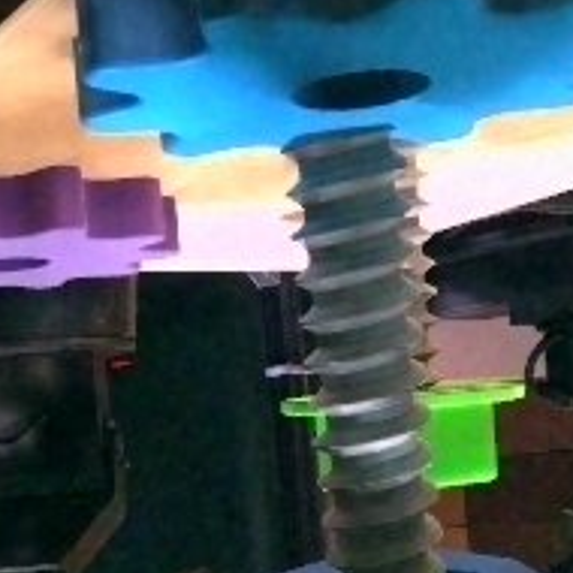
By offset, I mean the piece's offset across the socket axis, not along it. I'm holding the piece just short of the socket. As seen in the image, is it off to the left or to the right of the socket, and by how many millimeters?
To the left, 3 mm

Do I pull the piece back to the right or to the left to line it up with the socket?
right

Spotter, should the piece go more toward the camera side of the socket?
No

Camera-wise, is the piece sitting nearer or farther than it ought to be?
nearer

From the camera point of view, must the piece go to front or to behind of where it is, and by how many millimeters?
To behind, 3 mm

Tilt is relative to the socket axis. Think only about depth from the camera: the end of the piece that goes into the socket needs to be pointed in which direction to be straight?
Away from the camera
